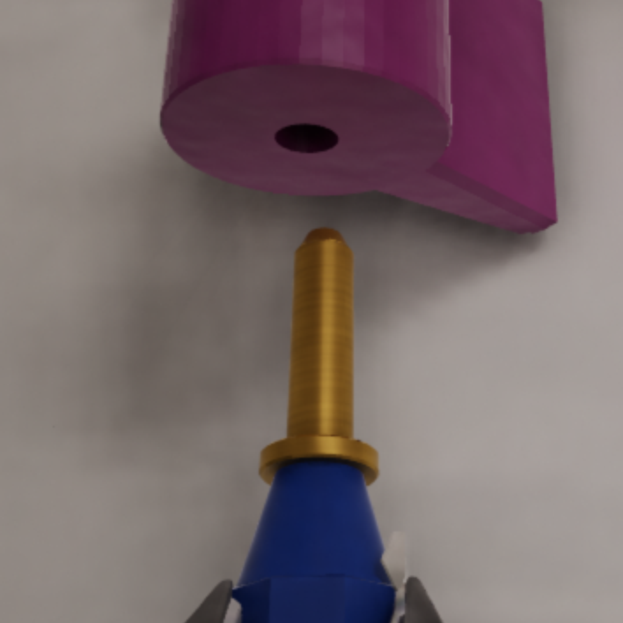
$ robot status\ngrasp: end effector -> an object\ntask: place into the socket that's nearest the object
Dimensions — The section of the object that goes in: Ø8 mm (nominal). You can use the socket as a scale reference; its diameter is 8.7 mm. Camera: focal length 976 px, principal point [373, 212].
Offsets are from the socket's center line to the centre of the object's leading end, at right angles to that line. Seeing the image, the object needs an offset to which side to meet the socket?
The left

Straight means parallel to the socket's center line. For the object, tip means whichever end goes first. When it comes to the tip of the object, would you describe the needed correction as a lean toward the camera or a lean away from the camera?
Toward
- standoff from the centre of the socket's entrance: 12.5 mm
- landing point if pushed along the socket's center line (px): [327, 151]

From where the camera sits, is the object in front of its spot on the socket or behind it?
behind
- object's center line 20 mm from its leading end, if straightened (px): [320, 382]
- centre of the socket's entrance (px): [306, 138]
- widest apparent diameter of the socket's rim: 64 px
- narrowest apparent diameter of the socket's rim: 29 px
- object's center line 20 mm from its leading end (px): [321, 372]
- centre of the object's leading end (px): [324, 235]
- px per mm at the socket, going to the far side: 3.3
